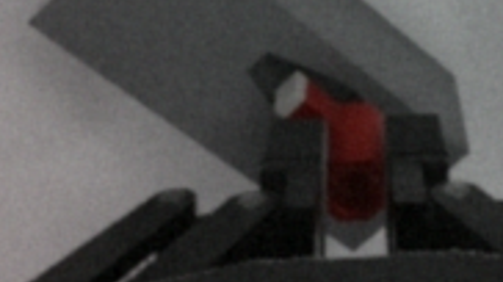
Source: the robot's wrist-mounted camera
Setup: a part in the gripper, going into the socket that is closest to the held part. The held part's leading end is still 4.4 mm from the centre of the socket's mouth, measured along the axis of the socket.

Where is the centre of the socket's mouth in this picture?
[306, 99]
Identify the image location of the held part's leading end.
[333, 117]
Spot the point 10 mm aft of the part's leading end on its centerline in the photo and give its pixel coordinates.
[332, 155]
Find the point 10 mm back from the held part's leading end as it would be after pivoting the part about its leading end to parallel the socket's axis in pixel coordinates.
[333, 157]
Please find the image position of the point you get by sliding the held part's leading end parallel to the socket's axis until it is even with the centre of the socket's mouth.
[334, 100]
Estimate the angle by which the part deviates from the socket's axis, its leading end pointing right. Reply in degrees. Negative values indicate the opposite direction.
1
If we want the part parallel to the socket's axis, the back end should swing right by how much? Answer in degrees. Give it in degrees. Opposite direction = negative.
1
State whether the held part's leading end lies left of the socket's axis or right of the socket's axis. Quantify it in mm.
4.9 mm right
